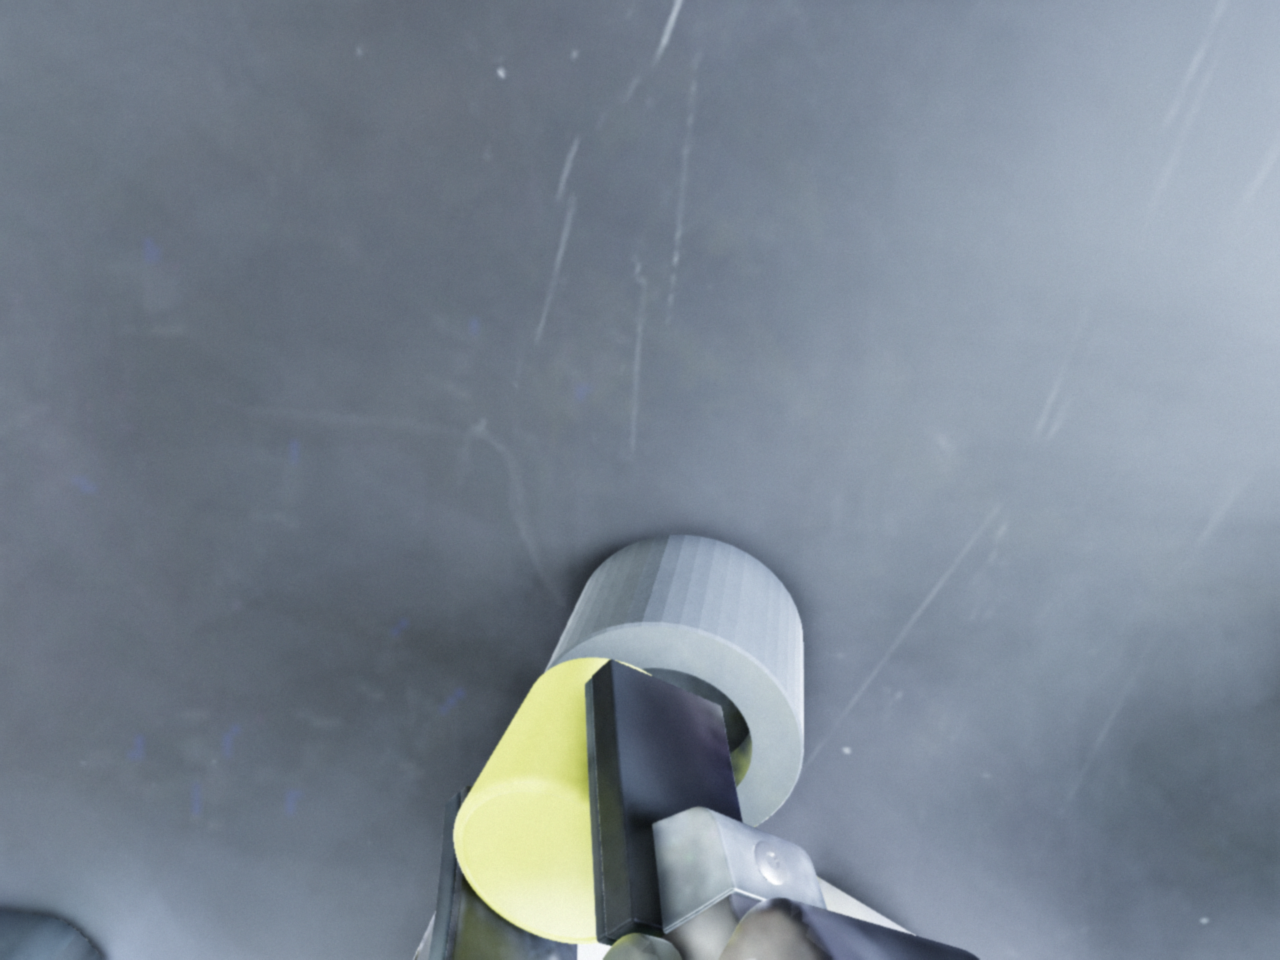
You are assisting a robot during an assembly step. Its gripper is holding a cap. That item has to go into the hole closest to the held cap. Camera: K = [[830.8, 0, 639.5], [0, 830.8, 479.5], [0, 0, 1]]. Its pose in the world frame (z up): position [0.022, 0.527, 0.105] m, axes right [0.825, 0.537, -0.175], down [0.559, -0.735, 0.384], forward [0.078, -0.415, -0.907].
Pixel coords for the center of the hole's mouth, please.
x=663, y=741
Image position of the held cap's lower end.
x=608, y=732
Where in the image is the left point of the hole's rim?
x=579, y=717
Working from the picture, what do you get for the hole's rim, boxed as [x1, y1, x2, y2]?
[578, 668, 751, 810]
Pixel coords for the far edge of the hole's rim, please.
x=645, y=805
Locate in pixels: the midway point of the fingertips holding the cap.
x=575, y=749
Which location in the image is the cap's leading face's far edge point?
x=593, y=797
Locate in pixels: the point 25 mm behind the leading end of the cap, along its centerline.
x=559, y=846
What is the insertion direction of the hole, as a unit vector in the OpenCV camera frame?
[0.17, -0.38, 0.91]
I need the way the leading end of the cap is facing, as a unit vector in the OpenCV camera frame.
[0.25, -0.37, 0.89]
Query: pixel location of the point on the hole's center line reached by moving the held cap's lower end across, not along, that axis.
x=657, y=771
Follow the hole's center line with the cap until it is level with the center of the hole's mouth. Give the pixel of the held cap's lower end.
x=617, y=705
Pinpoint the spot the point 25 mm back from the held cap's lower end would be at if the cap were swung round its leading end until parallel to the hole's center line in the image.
x=572, y=848
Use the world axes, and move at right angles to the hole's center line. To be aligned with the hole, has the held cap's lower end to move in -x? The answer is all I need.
no
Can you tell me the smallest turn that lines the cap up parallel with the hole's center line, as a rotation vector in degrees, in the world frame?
[-2, 4, 0]
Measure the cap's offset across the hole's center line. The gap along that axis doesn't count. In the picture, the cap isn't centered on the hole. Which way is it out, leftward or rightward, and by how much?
Leftward, 9.6 mm
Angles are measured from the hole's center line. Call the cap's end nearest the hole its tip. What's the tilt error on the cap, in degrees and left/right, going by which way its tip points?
4° right
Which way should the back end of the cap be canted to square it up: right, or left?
It should be canted right.
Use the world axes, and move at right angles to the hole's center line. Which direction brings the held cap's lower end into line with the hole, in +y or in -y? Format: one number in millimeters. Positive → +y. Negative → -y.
-1.2
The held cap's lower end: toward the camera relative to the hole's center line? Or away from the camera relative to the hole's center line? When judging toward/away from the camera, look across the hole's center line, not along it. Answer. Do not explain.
toward
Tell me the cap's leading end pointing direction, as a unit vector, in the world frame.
[0.06, 0.04, -1.00]
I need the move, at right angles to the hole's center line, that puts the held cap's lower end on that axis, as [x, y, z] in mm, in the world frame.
[10.8, -1.2, 0.0]
